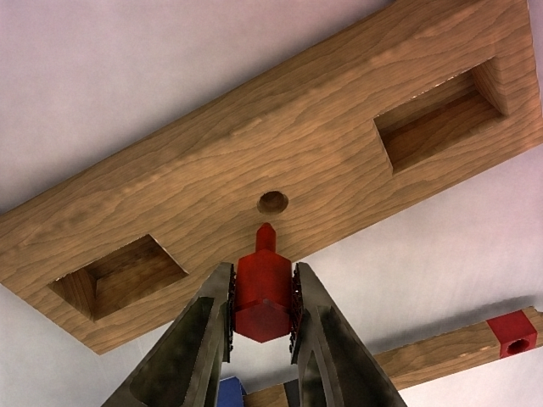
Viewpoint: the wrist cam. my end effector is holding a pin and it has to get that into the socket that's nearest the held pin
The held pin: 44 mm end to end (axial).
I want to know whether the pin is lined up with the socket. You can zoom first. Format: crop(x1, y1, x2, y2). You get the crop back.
crop(210, 160, 350, 300)
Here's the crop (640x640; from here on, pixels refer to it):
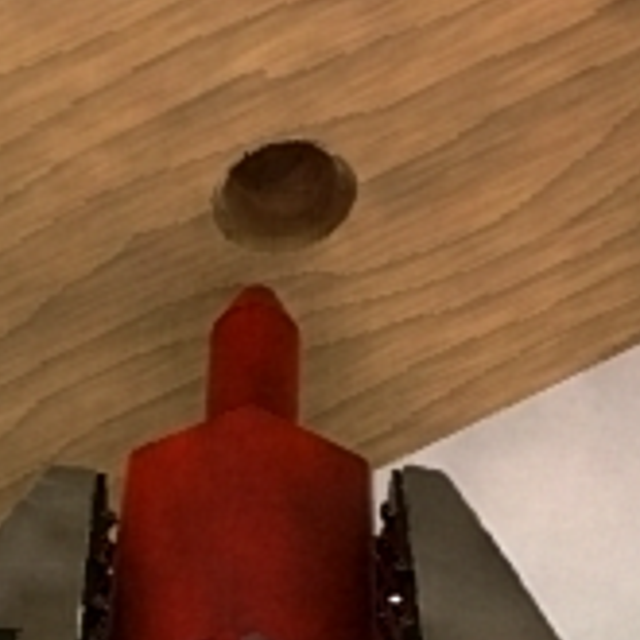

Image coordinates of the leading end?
[257, 298]

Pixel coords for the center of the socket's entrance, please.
[283, 197]

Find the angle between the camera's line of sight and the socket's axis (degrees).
40 deg

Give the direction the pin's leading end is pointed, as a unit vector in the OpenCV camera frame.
[0.02, -0.60, 0.80]

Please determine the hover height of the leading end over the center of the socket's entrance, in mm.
1.4 mm

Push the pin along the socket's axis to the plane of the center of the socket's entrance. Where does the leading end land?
[254, 287]

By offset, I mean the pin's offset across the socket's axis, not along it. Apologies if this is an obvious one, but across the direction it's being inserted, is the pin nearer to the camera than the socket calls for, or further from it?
further

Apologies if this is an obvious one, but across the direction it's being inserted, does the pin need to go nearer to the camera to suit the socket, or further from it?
nearer

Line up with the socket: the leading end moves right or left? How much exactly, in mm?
right, 4.1 mm

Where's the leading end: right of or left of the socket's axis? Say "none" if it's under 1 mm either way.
left

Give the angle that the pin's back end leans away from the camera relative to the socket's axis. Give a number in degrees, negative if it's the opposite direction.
-5

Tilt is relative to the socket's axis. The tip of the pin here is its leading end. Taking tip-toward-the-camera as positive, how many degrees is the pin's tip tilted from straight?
-5 degrees

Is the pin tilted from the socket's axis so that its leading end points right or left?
right

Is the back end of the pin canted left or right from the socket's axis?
left

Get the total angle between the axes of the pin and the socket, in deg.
12 deg
